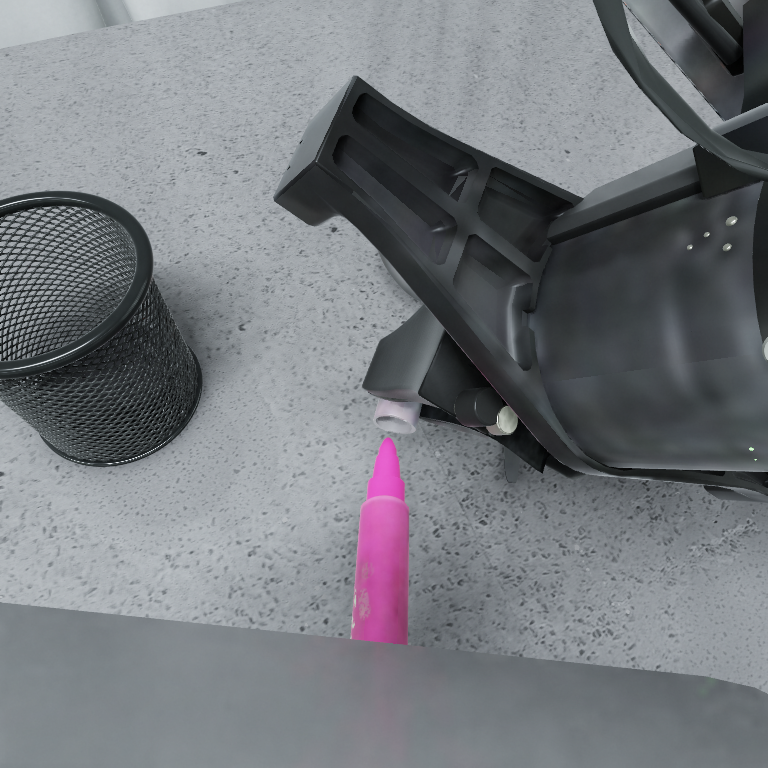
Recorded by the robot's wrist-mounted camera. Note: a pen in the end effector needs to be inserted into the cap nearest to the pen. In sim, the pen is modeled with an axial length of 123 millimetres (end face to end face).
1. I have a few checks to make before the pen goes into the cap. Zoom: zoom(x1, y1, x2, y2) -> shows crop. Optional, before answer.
zoom(330, 410, 450, 530)
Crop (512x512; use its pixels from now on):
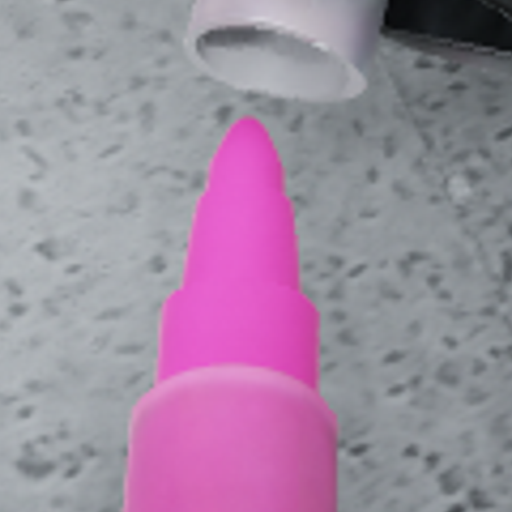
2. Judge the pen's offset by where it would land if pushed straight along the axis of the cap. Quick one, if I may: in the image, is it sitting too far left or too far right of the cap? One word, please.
left
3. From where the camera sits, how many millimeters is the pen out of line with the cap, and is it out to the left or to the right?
0.6 mm, to the left
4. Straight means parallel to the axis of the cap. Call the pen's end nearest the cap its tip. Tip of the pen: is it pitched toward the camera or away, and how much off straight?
Away, 13°
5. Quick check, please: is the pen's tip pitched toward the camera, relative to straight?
No
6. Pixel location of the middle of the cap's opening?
[271, 62]
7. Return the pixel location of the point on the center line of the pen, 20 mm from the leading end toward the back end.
[238, 351]
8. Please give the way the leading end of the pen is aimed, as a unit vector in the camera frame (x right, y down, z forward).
[0.04, -0.78, 0.62]
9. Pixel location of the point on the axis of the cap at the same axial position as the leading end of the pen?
[253, 132]
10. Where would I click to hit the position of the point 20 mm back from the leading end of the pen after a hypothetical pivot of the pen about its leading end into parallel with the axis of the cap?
[186, 365]
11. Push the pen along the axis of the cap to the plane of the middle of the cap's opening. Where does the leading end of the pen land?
[266, 49]
